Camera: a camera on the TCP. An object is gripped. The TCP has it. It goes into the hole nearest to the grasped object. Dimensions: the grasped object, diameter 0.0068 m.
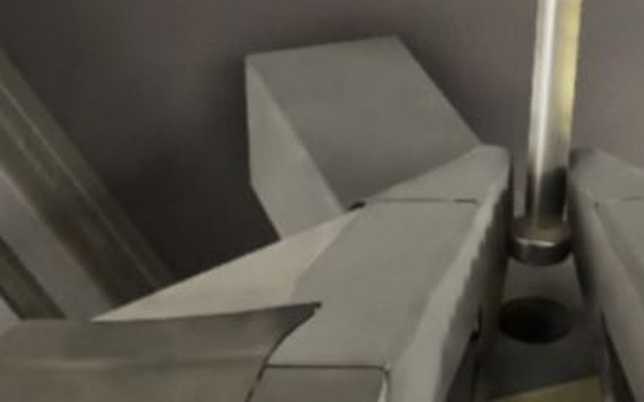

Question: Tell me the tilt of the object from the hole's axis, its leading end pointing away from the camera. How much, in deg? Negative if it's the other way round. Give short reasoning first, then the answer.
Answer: Leading end at [538, 252]
20 mm back along its center line: [551, 70]
If it were straight, that would be at [550, 78]
The difference has a component of 9.1 px away from the camera
At about 4.82 px/mm, that's 9.1 / 4.82 = 1.9 mm
Its rear end leans asin(1.9 / 20) = 5° that way, so its leading end points towards the camera
Final answer: -5
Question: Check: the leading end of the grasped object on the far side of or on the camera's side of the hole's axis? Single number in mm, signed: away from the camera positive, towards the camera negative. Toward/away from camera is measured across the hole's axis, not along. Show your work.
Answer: Leading end at [538, 252], hole at [534, 319]
Gap along the axis ≈ 10.5 mm
Pushed straight in, it lands at [532, 334]
Its miss has a component of 14.7 px towards the camera
Scale that way ≈ 5.56 px/mm
Offset = 14.7 / 5.56 = 2.6 mm
Final answer: -2.6
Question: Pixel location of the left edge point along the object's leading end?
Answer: [505, 249]
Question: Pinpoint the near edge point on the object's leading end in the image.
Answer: [537, 268]
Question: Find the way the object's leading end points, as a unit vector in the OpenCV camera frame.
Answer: [-0.08, 0.87, 0.48]
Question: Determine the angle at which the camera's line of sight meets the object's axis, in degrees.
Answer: 62
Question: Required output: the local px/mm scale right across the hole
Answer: 9.3
